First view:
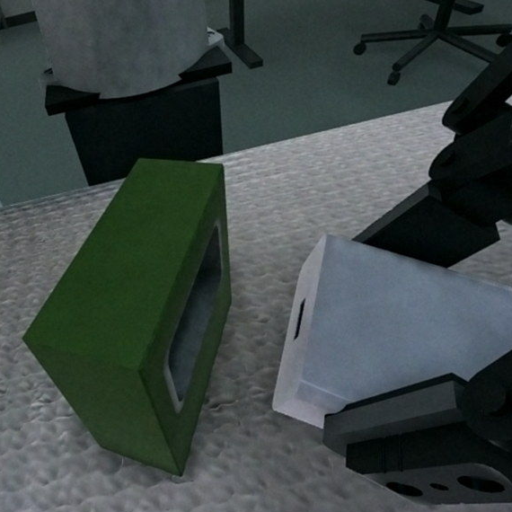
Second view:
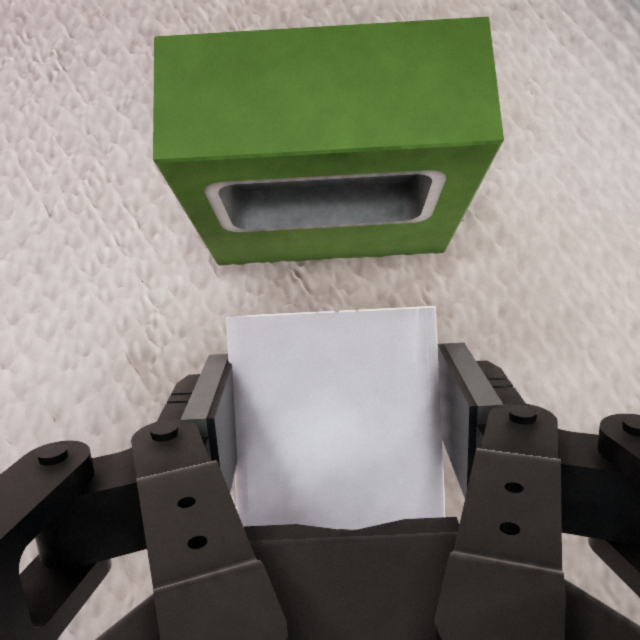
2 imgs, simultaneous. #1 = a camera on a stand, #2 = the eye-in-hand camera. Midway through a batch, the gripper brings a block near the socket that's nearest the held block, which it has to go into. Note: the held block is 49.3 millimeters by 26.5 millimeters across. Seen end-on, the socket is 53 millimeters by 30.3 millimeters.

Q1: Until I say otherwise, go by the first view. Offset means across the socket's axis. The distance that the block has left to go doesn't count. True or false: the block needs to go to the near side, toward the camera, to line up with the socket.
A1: False

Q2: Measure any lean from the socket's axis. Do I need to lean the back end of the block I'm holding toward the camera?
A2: Yes.

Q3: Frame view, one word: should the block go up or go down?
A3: down

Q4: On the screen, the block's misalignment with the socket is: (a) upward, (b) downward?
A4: (a) upward

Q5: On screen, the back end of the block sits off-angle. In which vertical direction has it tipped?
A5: Down
